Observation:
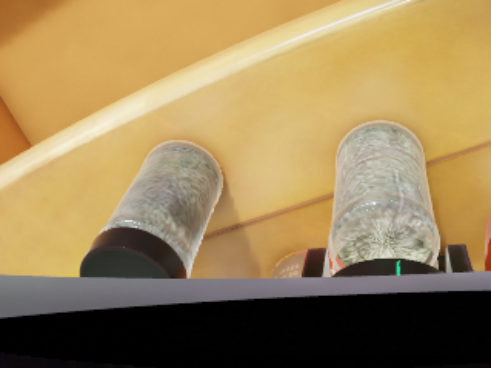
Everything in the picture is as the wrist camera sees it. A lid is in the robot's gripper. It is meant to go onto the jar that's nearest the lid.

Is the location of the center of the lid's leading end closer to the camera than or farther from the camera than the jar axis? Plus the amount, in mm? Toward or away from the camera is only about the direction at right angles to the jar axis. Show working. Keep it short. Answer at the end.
Leading end at (387, 295), jar at (384, 249)
Gap along the axis ≈ 31.3 mm
Pushed straight on, it lands at (385, 240)
Its miss has a component of 9.6 px closer to the camera
Scale that way ≈ 2.03 px/mm
Offset = 9.6 / 2.03 = 4.7 mm
Answer: 4.7 mm closer
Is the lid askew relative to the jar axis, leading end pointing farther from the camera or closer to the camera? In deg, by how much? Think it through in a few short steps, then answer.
If it were straight, the lid would be seen about 43° from end-on
It's seen about 58° from end-on
Its rear end leans 58 - 43 = 15° farther from the camera, so its leading end points closer to the camera
Answer: 15° closer
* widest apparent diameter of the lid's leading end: 131 px
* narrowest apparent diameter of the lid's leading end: 69 px
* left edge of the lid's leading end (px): (322, 297)
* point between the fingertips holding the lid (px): (387, 267)
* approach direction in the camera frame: [-0.02, -0.56, 0.83]
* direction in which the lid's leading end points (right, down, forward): [-0.01, -0.75, 0.66]
